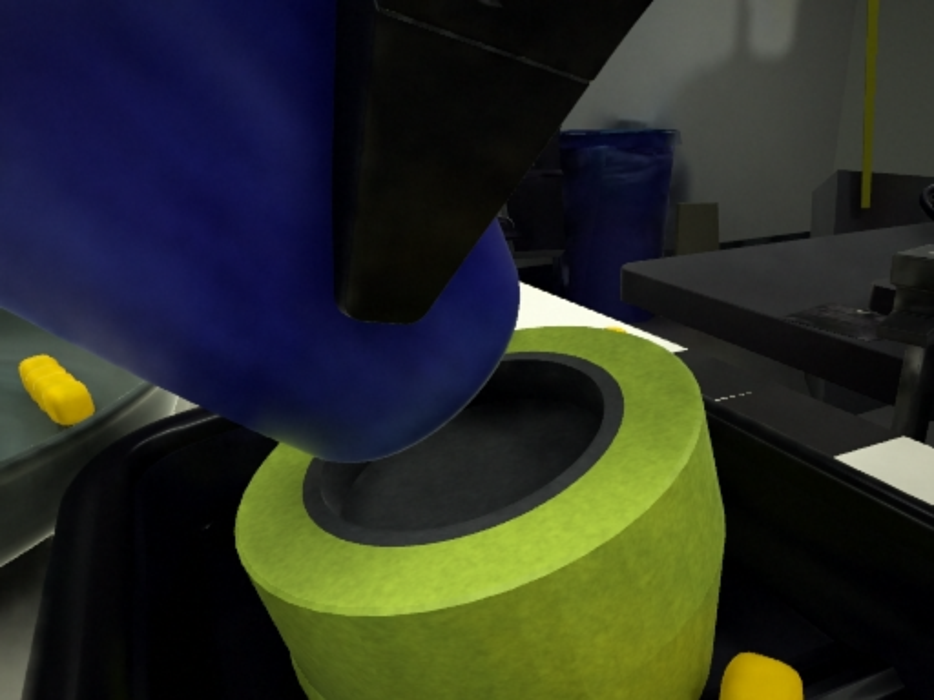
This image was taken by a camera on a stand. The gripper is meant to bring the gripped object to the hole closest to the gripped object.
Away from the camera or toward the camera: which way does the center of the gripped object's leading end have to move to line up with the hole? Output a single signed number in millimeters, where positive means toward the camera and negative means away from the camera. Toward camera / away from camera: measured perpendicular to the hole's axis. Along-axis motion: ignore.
6
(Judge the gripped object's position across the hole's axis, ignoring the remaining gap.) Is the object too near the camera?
No
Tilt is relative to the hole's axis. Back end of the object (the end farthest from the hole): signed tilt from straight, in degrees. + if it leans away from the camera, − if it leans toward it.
-12°
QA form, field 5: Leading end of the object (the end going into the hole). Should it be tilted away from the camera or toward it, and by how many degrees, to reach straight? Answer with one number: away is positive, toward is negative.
-12°
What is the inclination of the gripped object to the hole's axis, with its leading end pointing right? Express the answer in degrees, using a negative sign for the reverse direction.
20
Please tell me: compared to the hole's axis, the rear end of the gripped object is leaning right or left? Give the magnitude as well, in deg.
left, 20 deg
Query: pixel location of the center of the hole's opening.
[459, 431]
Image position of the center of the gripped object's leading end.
[411, 355]
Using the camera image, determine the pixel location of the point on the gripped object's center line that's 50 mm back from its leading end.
[216, 151]
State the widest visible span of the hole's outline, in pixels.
297 px
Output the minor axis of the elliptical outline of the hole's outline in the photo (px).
146 px
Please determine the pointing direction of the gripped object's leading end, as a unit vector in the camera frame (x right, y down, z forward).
[0.55, 0.62, 0.56]
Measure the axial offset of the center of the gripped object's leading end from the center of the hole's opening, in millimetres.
16 mm
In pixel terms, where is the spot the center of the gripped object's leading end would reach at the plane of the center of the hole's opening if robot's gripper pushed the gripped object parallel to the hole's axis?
[437, 425]
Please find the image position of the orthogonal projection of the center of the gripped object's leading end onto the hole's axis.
[433, 359]
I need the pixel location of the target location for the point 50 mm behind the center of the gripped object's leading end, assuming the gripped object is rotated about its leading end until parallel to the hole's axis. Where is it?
[313, 88]
